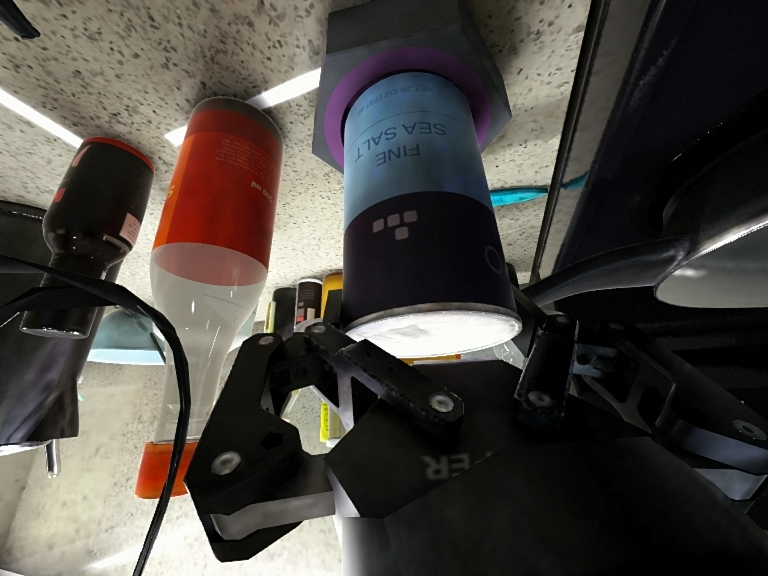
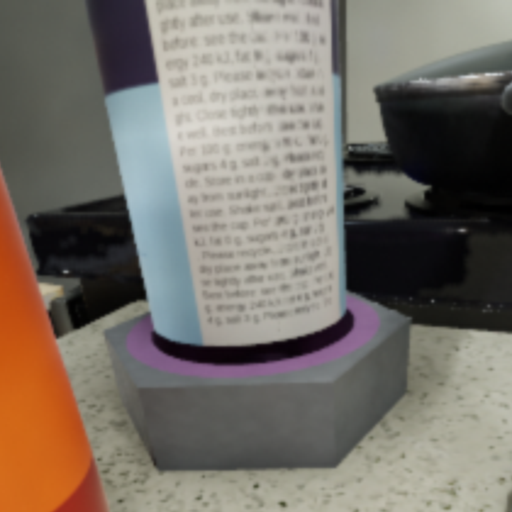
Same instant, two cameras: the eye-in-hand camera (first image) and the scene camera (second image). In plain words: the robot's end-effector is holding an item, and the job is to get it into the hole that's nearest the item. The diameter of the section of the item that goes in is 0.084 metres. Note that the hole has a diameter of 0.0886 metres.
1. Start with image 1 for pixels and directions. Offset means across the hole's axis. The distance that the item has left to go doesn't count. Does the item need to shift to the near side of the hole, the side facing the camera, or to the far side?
far
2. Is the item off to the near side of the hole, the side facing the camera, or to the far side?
near
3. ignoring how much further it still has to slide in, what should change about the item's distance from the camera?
make it farther
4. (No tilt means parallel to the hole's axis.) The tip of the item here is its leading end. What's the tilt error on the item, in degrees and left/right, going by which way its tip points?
2° left
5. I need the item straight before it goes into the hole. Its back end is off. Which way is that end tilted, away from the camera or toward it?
Toward the camera.
